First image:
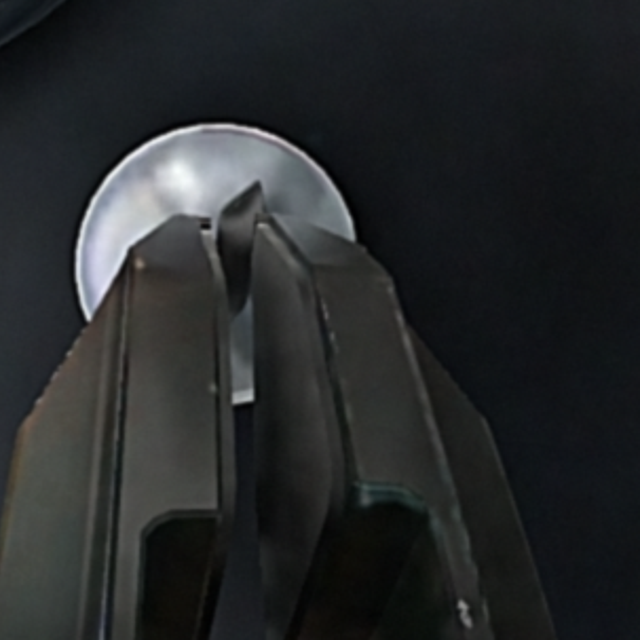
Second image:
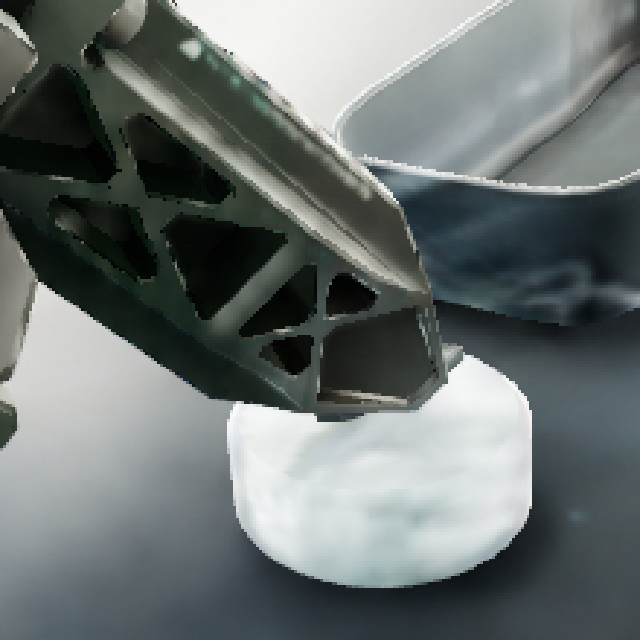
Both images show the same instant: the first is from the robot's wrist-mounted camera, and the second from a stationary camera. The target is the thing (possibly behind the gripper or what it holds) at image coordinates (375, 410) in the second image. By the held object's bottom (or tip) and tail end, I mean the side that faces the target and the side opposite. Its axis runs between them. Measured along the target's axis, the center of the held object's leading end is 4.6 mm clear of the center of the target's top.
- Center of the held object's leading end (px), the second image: (389, 387)
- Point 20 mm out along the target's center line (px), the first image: (210, 246)
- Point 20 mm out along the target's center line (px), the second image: (368, 268)

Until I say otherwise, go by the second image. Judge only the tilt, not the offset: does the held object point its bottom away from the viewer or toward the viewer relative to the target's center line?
Away

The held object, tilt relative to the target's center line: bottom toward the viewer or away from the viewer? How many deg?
14 degrees away
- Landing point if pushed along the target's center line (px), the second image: (390, 419)

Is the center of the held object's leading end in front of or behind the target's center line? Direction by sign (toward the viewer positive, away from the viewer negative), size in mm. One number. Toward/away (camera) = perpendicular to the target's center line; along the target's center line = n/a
2

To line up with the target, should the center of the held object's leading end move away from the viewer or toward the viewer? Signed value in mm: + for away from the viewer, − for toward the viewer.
2
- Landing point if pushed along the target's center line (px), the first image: (236, 256)
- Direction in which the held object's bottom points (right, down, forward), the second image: [0.45, 0.65, 0.61]

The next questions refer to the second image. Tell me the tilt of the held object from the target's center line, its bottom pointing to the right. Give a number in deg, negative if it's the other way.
15

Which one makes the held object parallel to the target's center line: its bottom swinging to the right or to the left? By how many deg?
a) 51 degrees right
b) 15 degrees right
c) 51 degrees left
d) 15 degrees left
d
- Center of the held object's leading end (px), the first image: (235, 253)
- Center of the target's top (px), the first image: (216, 261)

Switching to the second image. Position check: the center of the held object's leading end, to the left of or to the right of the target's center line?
Right

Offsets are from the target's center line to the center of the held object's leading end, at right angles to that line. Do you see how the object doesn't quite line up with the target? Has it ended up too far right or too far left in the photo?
It's ended up too far right.
